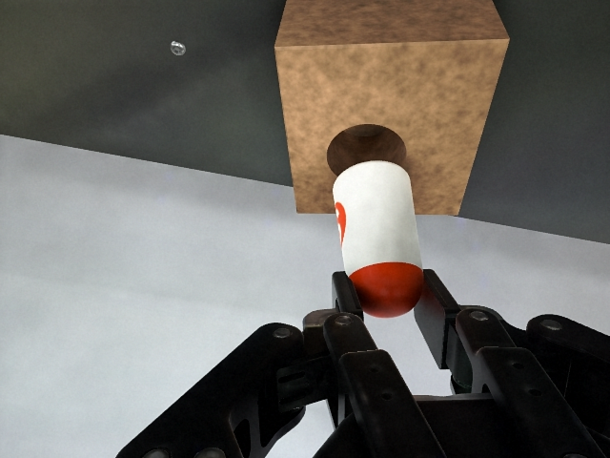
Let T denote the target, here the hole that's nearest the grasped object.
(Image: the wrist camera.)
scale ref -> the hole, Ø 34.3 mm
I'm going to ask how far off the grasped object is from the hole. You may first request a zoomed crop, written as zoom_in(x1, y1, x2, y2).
zoom_in(260, 110, 550, 400)
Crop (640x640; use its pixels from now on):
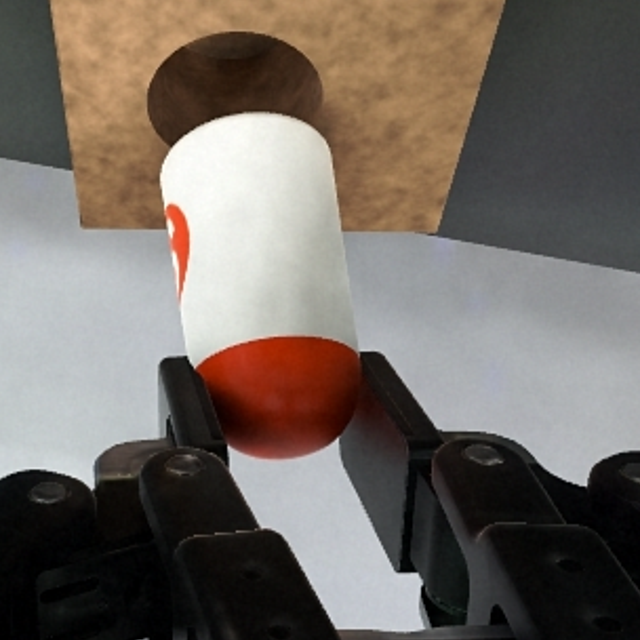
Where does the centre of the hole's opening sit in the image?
(233, 104)
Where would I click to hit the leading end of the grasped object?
(243, 161)
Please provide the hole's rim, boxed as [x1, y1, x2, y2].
[146, 31, 323, 166]
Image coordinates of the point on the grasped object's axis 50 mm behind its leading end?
(277, 392)
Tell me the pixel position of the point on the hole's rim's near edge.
(232, 31)
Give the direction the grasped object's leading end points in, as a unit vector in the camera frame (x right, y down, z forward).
[-0.04, -0.85, 0.52]
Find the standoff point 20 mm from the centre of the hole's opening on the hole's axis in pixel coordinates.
(234, 175)
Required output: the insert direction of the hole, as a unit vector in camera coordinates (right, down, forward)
[0.09, -0.77, 0.64]
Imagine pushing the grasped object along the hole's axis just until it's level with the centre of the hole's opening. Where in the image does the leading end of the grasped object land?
(243, 137)
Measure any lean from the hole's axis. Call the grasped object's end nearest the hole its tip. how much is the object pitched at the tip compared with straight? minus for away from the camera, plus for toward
+9°
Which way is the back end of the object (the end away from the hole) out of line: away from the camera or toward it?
Away from the camera
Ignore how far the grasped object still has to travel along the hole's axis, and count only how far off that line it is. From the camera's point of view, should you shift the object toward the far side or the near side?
The near side
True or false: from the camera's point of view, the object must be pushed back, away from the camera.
False
